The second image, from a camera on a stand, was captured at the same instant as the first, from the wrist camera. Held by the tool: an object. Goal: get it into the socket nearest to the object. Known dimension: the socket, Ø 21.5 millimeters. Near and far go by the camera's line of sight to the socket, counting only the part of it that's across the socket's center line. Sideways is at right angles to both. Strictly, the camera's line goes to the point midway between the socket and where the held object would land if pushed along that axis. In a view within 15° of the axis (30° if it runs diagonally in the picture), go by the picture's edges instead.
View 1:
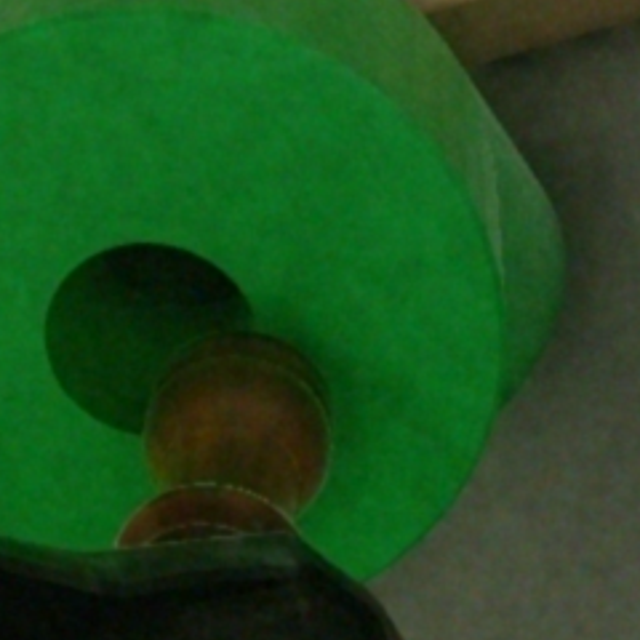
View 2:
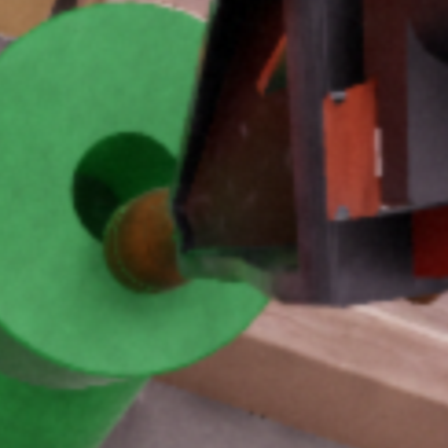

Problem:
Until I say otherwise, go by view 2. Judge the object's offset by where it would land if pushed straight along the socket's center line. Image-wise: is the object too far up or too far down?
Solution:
Too far down
